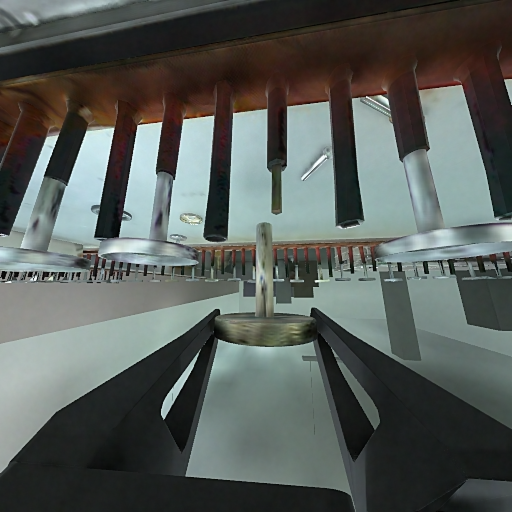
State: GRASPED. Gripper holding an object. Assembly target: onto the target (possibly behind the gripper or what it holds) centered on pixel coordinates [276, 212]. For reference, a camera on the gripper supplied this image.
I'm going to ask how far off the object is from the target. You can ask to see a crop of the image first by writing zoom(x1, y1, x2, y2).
zoom(220, 170, 320, 270)
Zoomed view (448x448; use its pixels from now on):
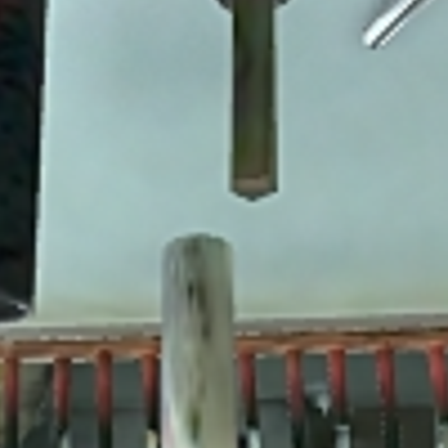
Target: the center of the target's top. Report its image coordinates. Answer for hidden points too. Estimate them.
[254, 191]
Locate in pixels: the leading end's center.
[198, 251]
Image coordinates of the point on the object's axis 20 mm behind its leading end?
[198, 359]
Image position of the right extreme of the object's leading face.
[233, 250]
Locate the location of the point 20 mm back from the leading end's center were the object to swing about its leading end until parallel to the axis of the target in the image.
[199, 362]
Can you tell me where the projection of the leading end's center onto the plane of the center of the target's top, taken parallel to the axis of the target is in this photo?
[197, 207]
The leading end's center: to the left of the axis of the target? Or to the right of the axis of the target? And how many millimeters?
9.9 mm left
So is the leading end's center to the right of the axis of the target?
No
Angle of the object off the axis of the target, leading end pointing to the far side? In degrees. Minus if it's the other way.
5
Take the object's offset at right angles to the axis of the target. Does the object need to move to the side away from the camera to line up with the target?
No
